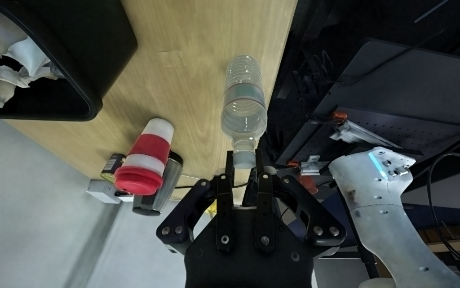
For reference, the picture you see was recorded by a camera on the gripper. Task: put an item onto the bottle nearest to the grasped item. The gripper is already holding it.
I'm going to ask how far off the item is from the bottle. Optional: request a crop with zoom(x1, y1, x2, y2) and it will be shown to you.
zoom(200, 110, 300, 210)
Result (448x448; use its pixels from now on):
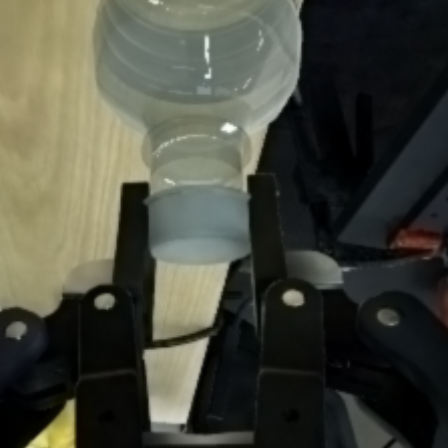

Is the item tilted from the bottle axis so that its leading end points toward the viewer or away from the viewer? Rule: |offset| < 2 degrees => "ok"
Toward

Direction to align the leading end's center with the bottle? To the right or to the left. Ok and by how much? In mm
0 mm
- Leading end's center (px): (198, 205)
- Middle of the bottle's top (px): (196, 163)
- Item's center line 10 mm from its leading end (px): (199, 242)
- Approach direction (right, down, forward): [0.05, -0.79, 0.61]
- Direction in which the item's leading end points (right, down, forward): [0.00, -0.91, 0.42]
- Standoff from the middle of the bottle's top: 16 mm
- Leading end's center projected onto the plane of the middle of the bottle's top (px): (197, 157)
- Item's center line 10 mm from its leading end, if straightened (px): (198, 239)
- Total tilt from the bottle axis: 13 degrees
